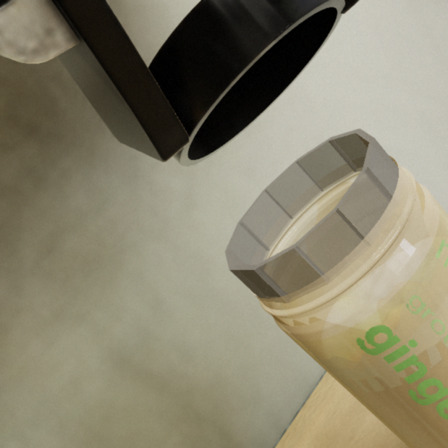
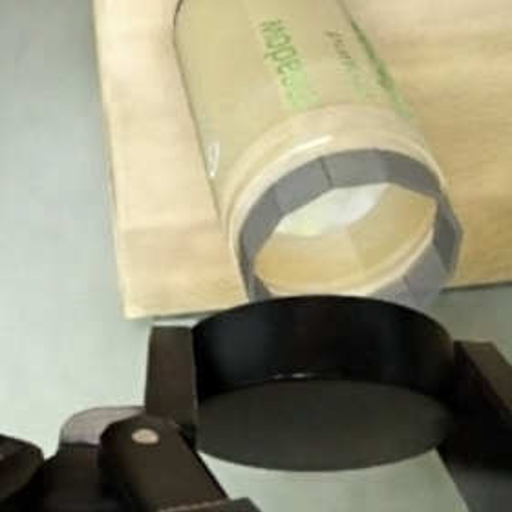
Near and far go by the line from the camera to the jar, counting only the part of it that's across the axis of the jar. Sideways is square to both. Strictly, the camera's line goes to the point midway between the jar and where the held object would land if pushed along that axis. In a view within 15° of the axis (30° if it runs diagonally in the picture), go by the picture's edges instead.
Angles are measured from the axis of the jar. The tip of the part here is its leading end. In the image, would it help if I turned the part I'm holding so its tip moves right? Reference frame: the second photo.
No

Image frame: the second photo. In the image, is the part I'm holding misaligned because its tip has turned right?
Yes

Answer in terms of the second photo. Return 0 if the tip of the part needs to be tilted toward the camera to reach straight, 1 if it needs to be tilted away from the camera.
1

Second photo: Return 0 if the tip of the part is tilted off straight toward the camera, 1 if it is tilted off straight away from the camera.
0

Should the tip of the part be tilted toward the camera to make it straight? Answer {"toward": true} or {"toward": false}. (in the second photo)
{"toward": false}

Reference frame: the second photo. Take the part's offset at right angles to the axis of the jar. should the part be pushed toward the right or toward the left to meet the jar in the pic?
toward the right

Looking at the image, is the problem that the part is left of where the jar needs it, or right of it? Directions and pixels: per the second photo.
It's left of it.
